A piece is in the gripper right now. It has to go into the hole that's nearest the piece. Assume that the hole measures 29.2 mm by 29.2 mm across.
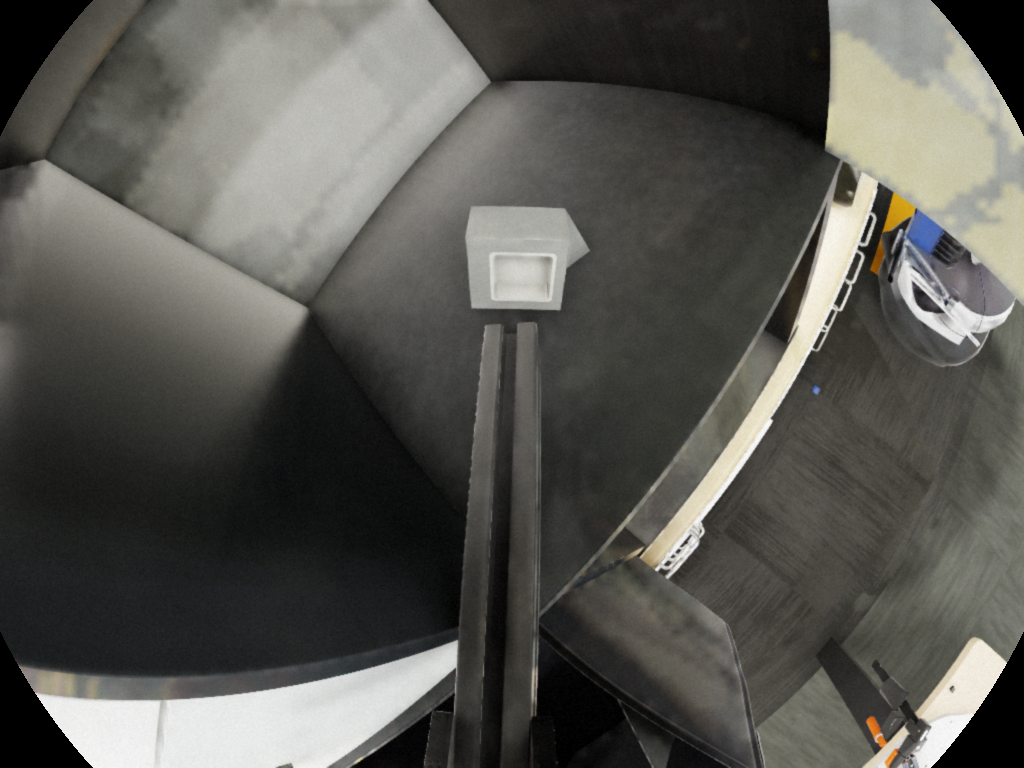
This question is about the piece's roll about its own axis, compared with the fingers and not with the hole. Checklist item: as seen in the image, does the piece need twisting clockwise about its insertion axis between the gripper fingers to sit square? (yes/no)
Yes
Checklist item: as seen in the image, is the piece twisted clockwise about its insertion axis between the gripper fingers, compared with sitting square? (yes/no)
No
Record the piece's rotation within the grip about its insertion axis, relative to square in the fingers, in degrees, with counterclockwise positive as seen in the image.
+9°
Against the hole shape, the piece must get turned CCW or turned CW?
CW
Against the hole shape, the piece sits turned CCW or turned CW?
CCW
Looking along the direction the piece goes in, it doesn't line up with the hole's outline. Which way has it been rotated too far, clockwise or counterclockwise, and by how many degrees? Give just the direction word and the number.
counterclockwise 8
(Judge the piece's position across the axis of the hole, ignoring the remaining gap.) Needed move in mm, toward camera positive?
17 mm
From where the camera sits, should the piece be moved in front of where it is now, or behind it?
in front
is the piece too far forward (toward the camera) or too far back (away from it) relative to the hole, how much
too far back, 17 mm
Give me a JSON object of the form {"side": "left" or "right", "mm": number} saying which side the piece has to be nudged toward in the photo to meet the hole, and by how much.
{"side": "right", "mm": 4}
